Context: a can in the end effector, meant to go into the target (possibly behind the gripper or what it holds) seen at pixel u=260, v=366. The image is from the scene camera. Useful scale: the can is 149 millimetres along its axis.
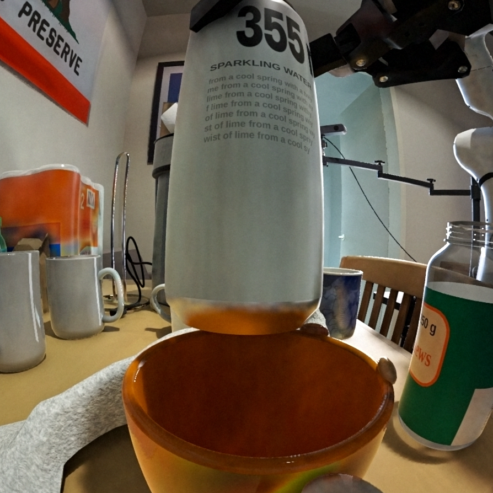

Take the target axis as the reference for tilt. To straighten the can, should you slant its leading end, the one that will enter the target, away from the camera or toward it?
away
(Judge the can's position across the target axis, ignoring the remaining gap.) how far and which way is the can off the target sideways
7.0 mm left
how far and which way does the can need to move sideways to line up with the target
7.0 mm right
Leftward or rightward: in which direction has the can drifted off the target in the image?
Leftward
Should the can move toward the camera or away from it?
toward
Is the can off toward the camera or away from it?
away
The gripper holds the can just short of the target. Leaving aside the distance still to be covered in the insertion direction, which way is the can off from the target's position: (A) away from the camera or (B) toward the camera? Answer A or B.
A
